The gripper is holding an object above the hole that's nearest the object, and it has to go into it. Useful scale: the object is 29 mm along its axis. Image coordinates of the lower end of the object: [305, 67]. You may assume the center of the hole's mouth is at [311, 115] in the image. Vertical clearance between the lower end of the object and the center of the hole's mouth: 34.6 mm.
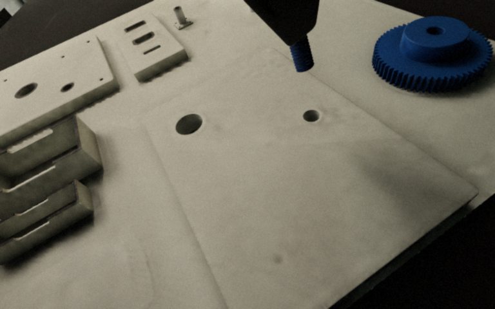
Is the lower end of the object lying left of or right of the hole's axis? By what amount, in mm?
left, 2.4 mm
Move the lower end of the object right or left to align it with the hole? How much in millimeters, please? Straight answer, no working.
right, 2.4 mm
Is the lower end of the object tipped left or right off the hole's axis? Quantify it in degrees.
right, 12 degrees
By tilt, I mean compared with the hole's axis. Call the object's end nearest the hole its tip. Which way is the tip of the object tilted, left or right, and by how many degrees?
Right, 12 degrees
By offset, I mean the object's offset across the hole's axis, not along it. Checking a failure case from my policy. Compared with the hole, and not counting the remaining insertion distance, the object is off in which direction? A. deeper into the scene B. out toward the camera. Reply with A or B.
B
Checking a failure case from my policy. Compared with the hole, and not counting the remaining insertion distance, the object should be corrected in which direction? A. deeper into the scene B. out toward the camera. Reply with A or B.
A
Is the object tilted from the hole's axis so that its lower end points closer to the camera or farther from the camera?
closer
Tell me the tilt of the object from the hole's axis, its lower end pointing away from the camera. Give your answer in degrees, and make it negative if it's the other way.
-10
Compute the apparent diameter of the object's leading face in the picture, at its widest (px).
19 px
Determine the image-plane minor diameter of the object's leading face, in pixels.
8 px
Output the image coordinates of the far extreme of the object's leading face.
[305, 62]
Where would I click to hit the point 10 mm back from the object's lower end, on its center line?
[299, 45]
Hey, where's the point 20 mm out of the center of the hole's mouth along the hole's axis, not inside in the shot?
[311, 86]
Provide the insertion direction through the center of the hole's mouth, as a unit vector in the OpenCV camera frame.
[0.21, 0.59, 0.78]
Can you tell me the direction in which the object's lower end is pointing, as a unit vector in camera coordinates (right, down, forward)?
[0.38, 0.69, 0.61]
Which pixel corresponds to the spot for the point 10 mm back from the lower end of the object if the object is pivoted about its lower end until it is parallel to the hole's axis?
[304, 46]
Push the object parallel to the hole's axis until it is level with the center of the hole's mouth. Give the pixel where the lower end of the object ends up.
[307, 121]
